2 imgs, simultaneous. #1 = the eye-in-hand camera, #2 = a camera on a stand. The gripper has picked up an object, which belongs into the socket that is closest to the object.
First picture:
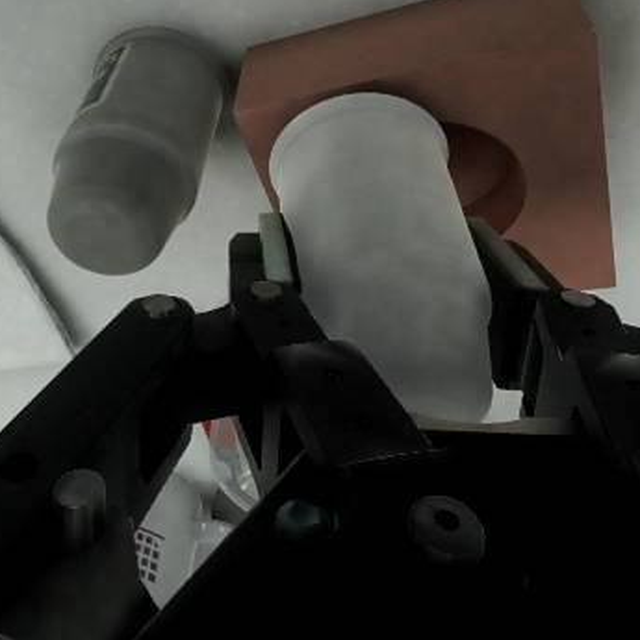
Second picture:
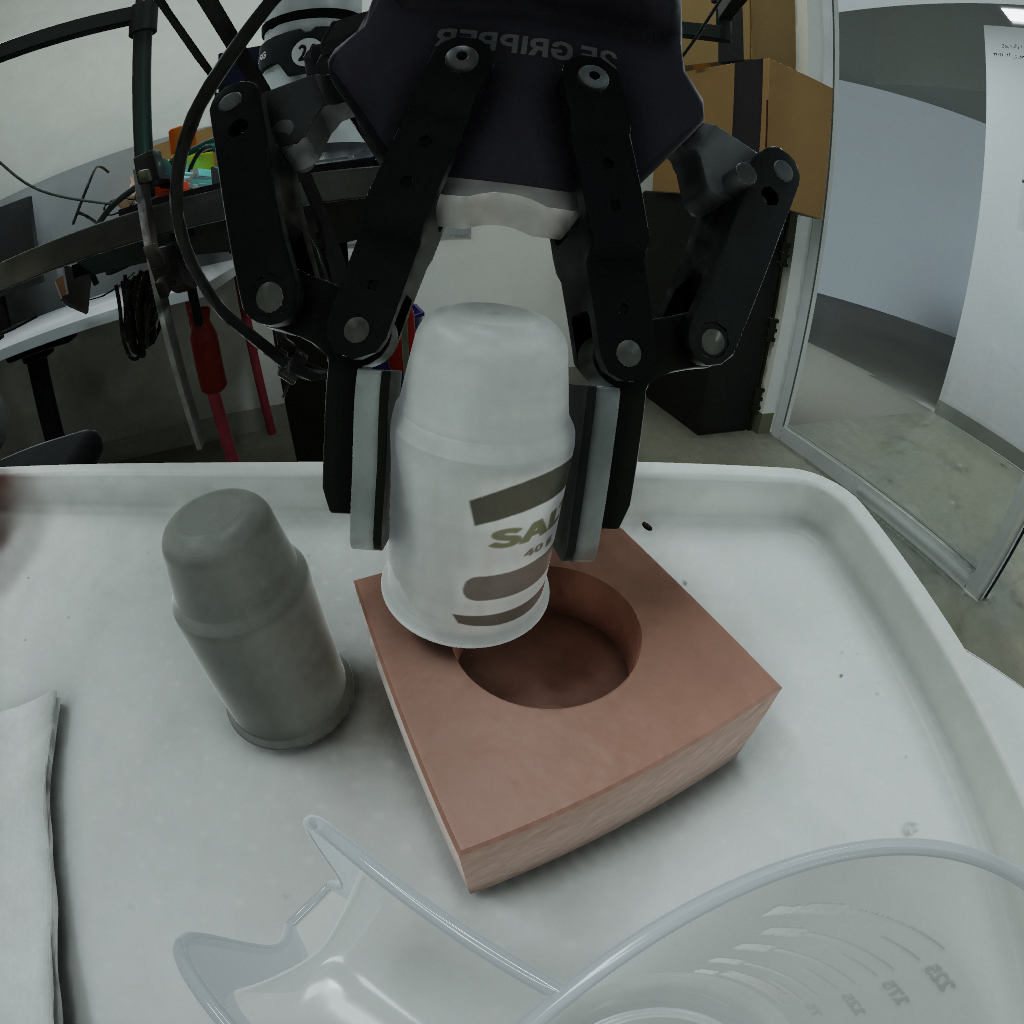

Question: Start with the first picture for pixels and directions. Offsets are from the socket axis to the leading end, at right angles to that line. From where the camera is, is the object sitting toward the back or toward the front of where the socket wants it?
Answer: front
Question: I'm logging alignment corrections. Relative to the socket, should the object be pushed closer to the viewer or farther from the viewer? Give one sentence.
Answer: It should be pushed farther from the viewer.
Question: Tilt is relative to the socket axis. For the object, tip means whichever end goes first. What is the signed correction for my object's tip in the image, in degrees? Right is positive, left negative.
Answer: 6°
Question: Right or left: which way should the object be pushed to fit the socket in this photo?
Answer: It should be pushed to the right.
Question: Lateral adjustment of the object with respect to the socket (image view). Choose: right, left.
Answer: Right
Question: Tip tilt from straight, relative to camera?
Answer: 3° toward the camera.
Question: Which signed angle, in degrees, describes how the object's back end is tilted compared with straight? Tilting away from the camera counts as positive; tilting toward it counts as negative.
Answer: +3°
